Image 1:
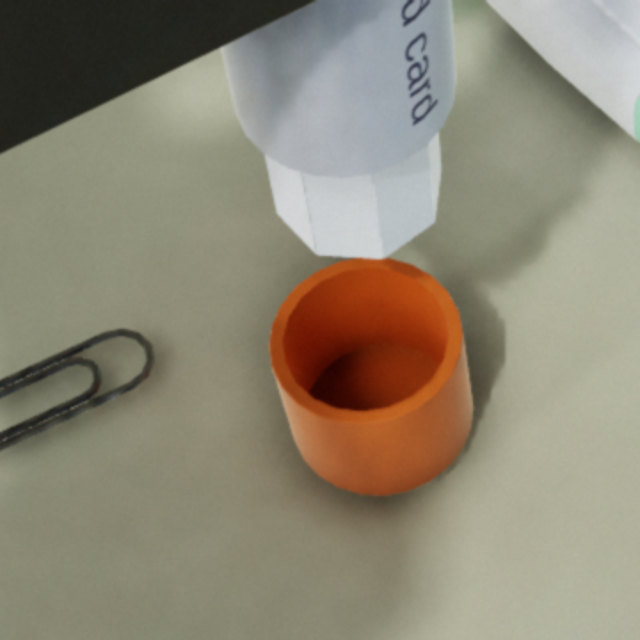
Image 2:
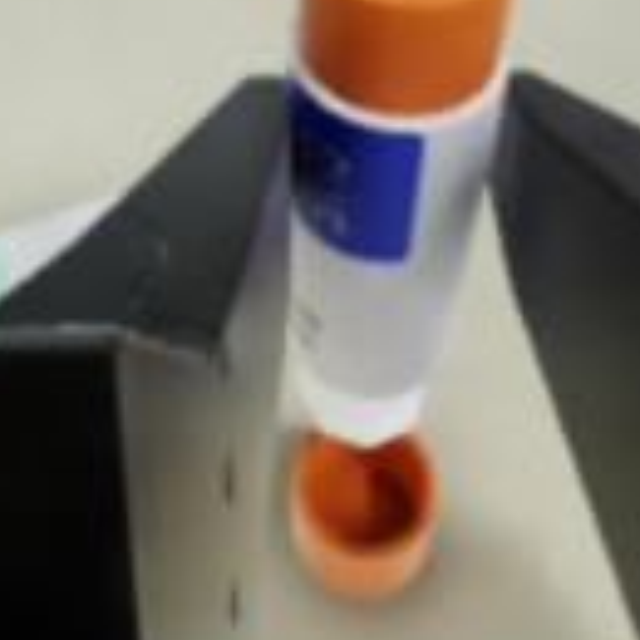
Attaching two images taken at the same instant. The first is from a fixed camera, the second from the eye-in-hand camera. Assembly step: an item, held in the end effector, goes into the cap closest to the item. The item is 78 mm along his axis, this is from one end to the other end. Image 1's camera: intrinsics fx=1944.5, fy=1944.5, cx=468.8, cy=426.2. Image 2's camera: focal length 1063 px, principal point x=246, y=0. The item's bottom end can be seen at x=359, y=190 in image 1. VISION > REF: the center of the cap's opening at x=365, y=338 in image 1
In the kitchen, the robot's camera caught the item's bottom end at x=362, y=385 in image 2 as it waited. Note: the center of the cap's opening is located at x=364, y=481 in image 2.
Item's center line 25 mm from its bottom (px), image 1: x=335, y=26
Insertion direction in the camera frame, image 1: [0.07, 0.47, 0.88]
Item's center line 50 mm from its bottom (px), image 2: x=387, y=146
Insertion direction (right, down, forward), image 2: [0.04, 0.71, 0.70]
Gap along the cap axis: 2.54 cm
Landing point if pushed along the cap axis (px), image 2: x=355, y=462
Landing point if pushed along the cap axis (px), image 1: x=386, y=323
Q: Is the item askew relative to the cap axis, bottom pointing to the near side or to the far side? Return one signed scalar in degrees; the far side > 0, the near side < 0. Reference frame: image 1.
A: +1
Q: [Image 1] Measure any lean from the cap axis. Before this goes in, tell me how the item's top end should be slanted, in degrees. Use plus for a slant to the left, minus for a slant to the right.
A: +2°
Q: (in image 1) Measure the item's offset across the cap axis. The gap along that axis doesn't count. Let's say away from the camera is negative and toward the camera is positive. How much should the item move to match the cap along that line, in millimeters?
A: +1.3 mm
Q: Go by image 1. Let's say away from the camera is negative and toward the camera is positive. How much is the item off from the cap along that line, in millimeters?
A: -1.3 mm
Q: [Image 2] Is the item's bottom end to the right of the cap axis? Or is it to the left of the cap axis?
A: Left
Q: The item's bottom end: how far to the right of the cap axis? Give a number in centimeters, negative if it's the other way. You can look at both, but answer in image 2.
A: -0.15
